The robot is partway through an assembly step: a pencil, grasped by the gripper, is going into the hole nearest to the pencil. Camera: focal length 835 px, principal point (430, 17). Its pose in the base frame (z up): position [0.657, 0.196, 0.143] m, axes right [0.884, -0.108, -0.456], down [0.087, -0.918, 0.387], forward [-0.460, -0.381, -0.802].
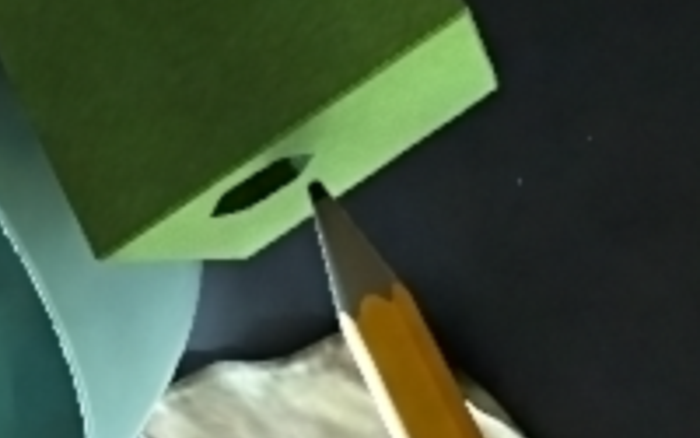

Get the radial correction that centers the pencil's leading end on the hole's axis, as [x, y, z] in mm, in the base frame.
[-5.7, -6.0, -0.1]
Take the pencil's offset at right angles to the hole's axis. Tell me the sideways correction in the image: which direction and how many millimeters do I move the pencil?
Left, 5 mm
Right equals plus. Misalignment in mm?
5 mm
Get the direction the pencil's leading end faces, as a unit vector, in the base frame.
[-0.65, 0.67, -0.37]
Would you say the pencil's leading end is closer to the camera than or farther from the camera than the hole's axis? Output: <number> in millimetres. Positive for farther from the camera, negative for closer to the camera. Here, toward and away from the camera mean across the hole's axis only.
-7
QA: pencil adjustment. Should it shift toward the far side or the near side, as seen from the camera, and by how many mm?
Far side, 7 mm
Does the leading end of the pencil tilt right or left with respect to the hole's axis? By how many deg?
4° right
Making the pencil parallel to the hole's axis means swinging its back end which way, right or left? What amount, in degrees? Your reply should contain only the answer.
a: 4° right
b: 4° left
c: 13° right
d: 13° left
a
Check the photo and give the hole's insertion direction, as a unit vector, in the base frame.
[-0.69, 0.66, -0.30]
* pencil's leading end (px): (312, 182)
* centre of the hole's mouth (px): (262, 185)
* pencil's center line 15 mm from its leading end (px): (374, 308)
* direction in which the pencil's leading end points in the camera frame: [-0.48, -0.81, 0.34]
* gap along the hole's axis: 4 mm
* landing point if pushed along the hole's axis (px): (293, 149)
